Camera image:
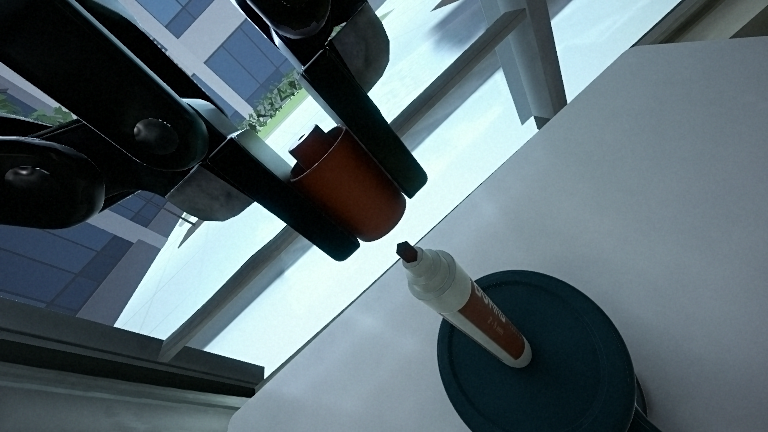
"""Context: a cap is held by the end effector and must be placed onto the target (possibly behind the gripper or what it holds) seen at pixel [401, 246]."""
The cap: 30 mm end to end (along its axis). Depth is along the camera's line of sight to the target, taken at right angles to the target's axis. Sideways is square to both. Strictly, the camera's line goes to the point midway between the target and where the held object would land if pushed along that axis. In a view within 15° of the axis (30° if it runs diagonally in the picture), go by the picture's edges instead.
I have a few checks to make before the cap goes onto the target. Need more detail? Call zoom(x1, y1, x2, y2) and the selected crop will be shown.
zoom(320, 150, 450, 280)
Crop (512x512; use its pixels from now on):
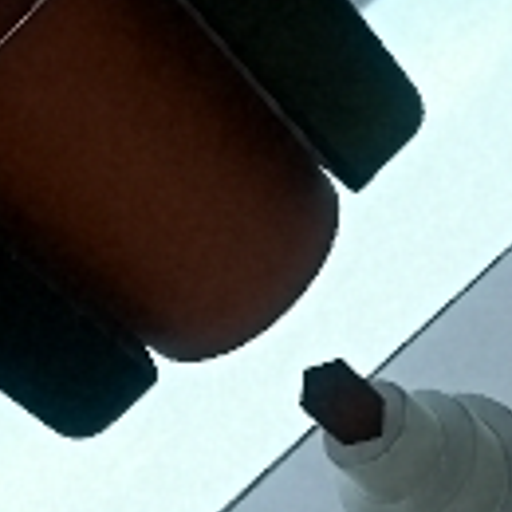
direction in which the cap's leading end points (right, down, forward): [0.60, 0.60, 0.53]
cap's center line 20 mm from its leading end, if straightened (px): [50, 81]
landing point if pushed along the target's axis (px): [293, 314]
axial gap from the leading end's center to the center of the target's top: 7.1 mm
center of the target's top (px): [319, 381]

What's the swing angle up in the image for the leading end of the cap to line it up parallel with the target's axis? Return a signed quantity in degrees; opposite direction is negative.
1

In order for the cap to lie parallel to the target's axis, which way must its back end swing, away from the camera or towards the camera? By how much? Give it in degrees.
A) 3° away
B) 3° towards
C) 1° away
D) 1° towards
B

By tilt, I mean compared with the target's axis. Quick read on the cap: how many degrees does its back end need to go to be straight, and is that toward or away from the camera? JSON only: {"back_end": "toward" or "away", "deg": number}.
{"back_end": "toward", "deg": 3}
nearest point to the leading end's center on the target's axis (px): [262, 329]
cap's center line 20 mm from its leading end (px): [50, 73]
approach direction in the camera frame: [0.59, 0.57, 0.58]

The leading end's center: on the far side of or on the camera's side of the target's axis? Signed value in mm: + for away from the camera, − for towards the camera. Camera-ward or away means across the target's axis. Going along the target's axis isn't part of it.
7.4
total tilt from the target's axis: 3°
